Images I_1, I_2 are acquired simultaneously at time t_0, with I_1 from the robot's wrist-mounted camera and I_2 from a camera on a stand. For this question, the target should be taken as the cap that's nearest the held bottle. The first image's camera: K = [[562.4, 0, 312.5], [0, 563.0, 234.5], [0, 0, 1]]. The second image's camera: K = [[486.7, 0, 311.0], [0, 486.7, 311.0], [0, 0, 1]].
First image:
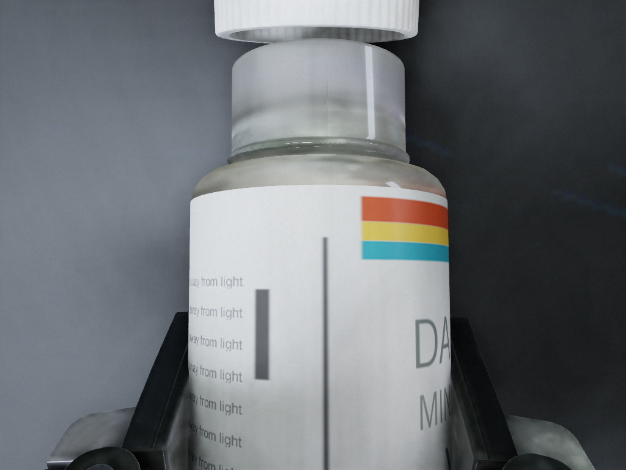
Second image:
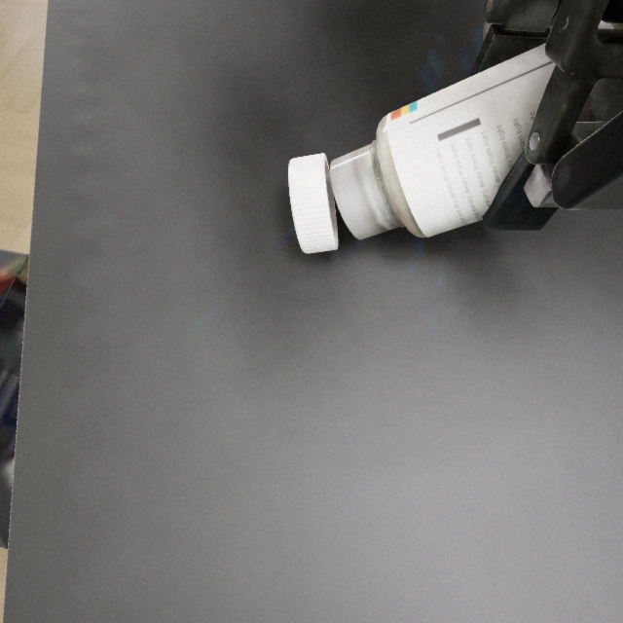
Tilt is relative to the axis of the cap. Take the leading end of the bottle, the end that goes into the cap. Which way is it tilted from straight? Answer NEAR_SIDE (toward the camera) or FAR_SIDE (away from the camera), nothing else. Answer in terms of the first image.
FAR_SIDE
